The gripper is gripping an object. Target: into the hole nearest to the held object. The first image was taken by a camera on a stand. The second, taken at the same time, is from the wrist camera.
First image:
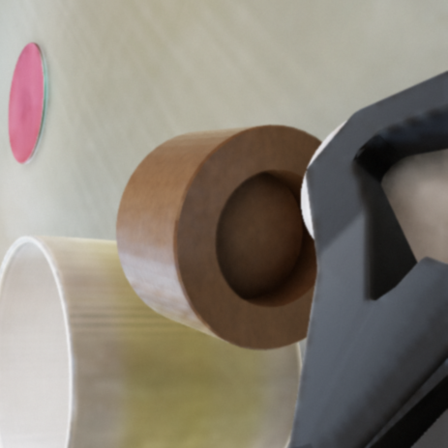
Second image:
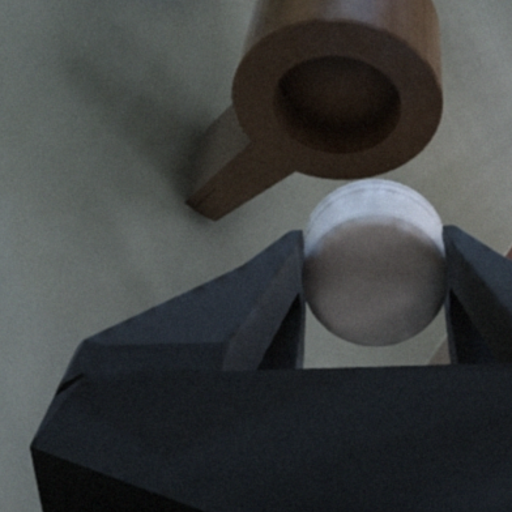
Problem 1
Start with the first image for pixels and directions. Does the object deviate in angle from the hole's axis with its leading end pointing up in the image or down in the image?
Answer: Up

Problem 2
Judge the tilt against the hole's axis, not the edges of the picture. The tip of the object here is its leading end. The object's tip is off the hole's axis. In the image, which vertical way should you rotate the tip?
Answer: Down

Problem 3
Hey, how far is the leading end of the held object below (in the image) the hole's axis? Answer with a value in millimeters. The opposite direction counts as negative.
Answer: -12.4

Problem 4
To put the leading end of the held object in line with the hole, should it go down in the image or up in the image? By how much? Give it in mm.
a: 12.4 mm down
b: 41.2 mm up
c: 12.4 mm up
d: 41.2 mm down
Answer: a

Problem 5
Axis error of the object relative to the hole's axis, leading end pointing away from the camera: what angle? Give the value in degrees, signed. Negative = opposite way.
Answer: 17

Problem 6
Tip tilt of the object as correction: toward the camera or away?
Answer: As correction, the tip should be tilted 17° toward the camera.

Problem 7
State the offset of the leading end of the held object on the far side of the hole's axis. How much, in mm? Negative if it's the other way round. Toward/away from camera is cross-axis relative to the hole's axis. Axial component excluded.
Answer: -4.9
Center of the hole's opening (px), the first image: [275, 238]
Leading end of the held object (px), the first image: [386, 187]
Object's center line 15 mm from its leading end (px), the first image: [426, 218]
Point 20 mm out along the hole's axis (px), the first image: [334, 247]
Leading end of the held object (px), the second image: [374, 246]
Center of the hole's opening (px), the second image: [336, 107]
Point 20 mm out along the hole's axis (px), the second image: [330, 163]
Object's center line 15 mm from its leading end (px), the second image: [375, 277]
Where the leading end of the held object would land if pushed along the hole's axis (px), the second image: [379, 131]
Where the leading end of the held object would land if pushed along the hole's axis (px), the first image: [262, 183]
